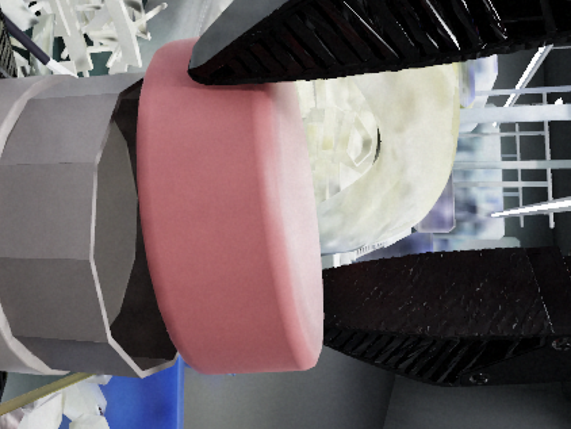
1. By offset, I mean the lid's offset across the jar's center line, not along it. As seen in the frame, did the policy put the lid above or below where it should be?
Above

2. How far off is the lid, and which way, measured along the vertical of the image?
4 mm toward the top

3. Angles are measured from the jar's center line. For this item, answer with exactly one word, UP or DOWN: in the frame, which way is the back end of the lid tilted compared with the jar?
UP

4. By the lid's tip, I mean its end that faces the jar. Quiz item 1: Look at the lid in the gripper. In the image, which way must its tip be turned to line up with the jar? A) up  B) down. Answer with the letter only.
A

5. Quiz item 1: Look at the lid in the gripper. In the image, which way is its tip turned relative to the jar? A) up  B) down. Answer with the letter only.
B

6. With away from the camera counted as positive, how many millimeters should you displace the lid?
-3 mm

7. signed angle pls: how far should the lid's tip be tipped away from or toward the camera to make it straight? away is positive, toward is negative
+5°

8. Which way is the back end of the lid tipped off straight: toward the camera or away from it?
The back end is tipped away from the camera.

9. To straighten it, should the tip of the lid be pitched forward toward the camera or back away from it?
The tip should be pitched back away from the camera.
